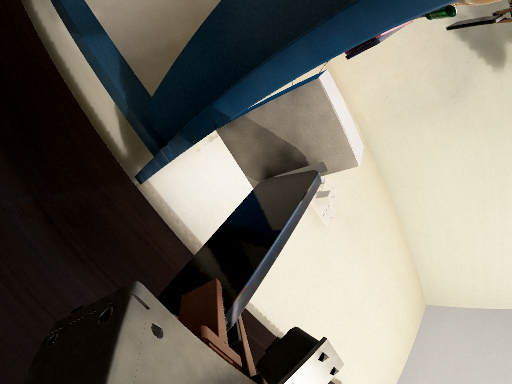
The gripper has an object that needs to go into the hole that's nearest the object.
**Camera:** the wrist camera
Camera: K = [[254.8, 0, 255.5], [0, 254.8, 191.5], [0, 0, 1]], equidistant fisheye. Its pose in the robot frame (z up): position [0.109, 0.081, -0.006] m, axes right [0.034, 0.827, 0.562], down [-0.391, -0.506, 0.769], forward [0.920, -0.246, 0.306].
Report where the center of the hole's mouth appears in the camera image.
[293, 175]
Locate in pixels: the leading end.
[291, 178]
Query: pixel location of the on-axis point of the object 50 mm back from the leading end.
[268, 208]
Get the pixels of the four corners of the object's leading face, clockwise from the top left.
[265, 178], [316, 168], [320, 178], [269, 186]
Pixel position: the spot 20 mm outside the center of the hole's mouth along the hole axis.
[286, 186]
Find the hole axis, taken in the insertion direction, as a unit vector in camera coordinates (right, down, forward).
[0.42, -0.58, 0.70]
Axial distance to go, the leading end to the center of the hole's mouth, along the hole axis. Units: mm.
2.6 mm
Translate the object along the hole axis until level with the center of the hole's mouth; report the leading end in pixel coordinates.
[292, 176]
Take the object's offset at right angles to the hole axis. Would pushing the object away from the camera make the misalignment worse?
Yes
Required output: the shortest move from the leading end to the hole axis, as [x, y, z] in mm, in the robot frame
[-0.9, 1.7, -0.8]
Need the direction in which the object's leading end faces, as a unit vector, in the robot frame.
[0.84, 0.54, 0.04]
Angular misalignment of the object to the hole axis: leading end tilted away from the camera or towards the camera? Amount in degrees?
Towards, 3°
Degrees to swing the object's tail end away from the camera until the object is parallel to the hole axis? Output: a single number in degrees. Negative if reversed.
-3
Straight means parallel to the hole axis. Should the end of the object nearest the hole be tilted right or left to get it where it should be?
left
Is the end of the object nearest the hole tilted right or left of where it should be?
right
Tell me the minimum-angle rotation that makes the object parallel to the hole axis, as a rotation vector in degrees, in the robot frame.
[-1, 2, -5]
